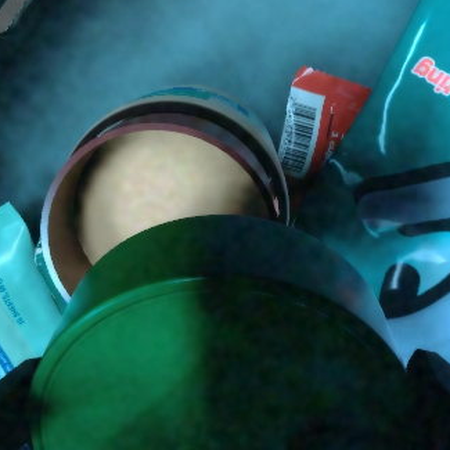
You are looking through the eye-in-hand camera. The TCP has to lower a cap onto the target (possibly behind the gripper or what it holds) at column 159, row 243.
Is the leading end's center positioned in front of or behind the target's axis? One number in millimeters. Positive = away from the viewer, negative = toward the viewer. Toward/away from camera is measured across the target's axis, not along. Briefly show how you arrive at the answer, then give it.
Leading end at (223, 363), target at (159, 243)
Gap along the axis ≈ 24.0 mm
Pushed straight on, it lands at (227, 305)
Its miss has a component of 45.4 px away from the viewer
Scale that way ≈ 3.7 px/mm
Offset = 45.4 / 3.7 = 12.3 mm
Final answer: +12.3
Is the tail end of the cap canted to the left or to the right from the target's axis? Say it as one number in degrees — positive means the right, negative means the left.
+2
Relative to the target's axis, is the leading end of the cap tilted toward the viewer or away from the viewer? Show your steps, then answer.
If it were straight, the cap would be seen about 35° from end-on
It's seen about 41° from end-on
Its tail end leans 41 - 35 = 6° away from the viewer, so its leading end points toward the viewer
Final answer: Toward
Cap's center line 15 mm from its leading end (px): (221, 421)
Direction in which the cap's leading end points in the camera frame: [0.04, -0.36, 0.93]
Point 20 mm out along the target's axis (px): (143, 279)
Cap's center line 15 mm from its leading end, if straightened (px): (219, 414)
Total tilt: 6°
